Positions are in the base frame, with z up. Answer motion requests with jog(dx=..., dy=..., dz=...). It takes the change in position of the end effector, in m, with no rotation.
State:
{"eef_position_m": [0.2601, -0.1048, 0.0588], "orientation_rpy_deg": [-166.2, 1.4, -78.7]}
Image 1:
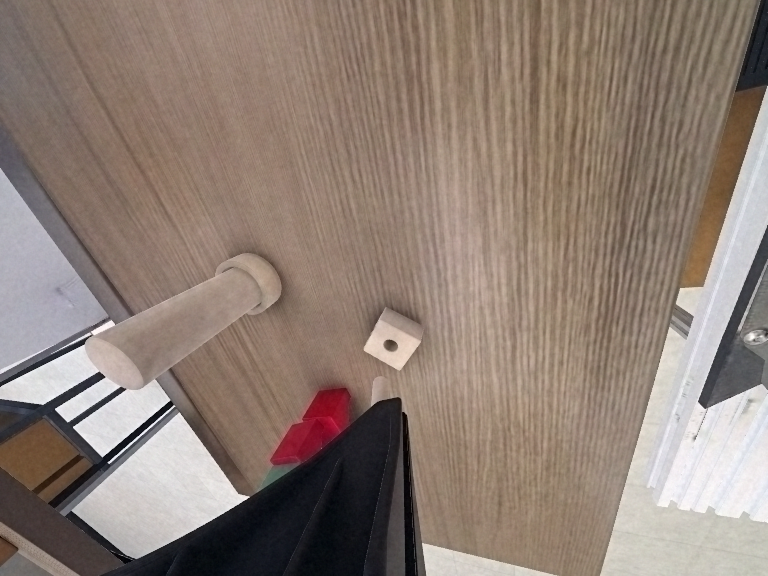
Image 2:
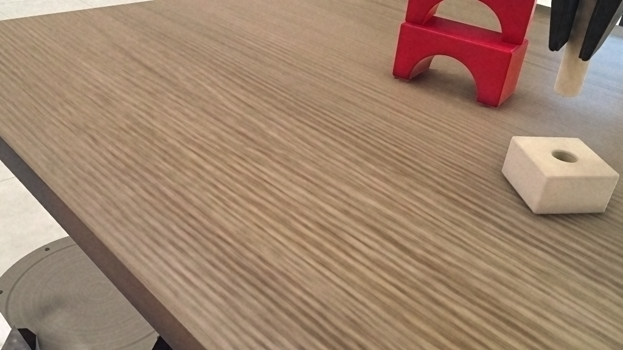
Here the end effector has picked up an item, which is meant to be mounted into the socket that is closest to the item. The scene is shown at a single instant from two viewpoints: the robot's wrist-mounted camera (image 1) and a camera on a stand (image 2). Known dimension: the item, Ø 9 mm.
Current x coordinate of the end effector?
0.2601

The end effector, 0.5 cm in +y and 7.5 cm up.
jog(dx=0.0000, dy=0.0050, dz=0.0750)
